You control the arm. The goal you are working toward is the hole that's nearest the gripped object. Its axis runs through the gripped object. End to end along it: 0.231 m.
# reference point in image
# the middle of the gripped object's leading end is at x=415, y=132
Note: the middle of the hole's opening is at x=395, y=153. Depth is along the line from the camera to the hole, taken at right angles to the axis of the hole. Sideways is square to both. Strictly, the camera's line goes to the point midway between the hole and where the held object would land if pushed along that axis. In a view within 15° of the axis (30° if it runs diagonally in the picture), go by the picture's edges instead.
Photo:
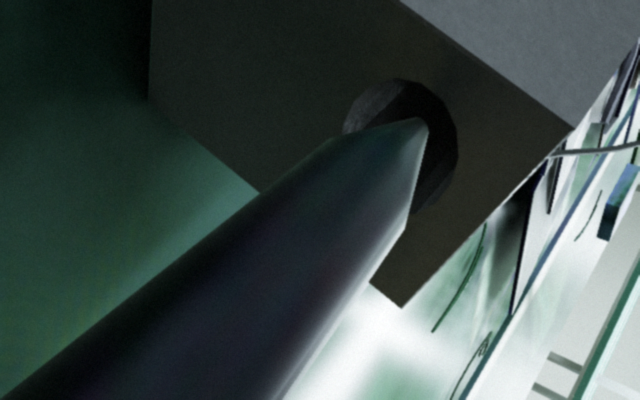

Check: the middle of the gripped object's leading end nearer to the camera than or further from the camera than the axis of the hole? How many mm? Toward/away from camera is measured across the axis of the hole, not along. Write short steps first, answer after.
Leading end at x=415, y=132, hole at x=395, y=153
Gap along the axis ≈ 5.3 mm
Pushed straight in, it lands at x=429, y=117
Its miss has a component of 49.3 px nearer to the camera
Scale that way ≈ 3.53 px/mm
Offset = 49.3 / 3.53 = 14.0 mm
Answer: 14.0 mm nearer
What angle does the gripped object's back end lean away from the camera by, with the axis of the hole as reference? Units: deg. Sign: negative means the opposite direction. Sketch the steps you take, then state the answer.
Leading end at x=415, y=132
50 mm back along its center line: x=234, y=330
If it were straight, that would be at x=233, y=325
The difference has a component of 2.1 px further from the camera
At about 2.49 px/mm, that's 2.1 / 2.49 = 0.8 mm
Its back end leans asin(0.8 / 50) = 1° that way, so its leading end points nearer to the camera
Answer: 1
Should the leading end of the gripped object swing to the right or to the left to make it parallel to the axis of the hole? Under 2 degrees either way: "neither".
neither
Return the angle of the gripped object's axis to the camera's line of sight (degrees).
48
